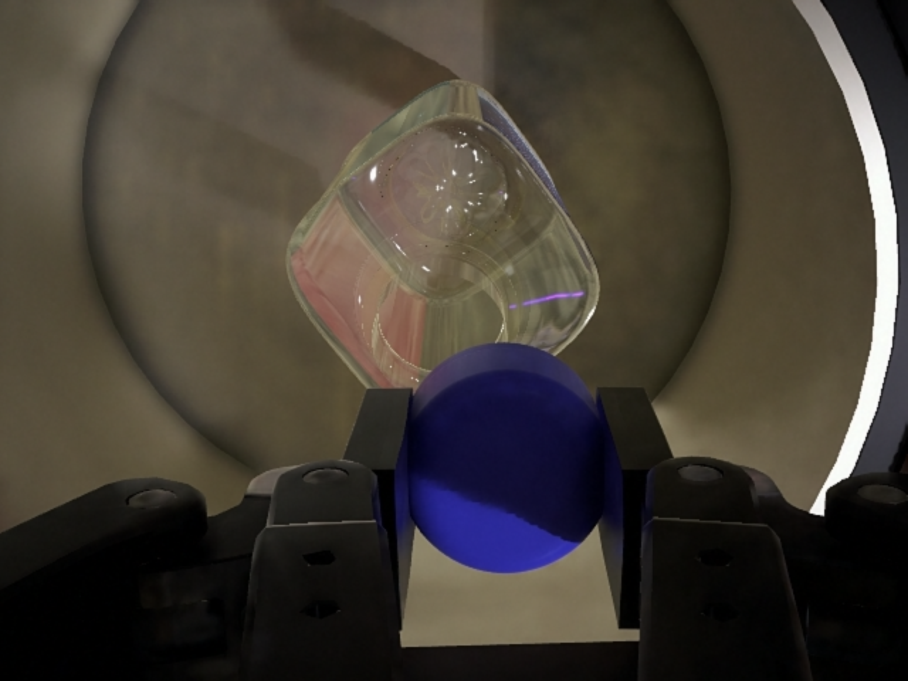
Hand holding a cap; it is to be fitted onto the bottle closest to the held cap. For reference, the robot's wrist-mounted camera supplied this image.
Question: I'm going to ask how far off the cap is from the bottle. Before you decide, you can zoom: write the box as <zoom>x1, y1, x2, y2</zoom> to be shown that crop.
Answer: <zoom>200, 170, 620, 590</zoom>
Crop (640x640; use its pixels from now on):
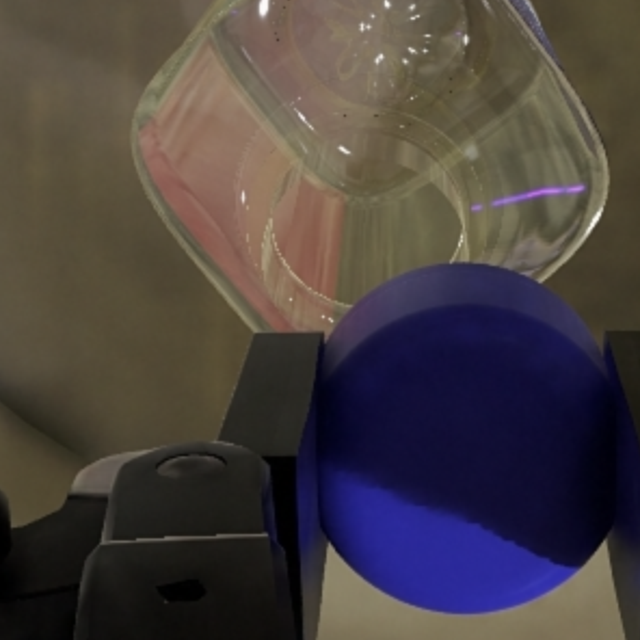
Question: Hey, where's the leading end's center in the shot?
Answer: (460, 408)
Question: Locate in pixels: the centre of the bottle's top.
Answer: (364, 259)
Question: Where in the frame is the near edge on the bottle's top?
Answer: (361, 157)
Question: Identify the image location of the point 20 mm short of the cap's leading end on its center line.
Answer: (468, 476)
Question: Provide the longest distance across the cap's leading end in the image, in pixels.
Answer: 301 px
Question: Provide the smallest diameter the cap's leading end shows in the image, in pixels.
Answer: 285 px
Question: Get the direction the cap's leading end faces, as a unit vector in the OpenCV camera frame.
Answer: [0.01, -0.22, 0.97]
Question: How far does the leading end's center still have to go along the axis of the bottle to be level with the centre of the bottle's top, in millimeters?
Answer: 34.5 mm
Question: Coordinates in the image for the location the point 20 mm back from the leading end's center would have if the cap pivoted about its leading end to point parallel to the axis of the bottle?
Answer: (468, 493)
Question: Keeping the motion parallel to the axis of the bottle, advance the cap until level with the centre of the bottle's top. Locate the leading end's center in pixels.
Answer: (449, 299)
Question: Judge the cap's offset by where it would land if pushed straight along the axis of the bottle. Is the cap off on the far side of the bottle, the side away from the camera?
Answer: Yes
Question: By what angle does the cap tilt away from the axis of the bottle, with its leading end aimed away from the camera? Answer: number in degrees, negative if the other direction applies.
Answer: 4.9
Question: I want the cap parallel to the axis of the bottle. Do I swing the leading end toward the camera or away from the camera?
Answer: Toward
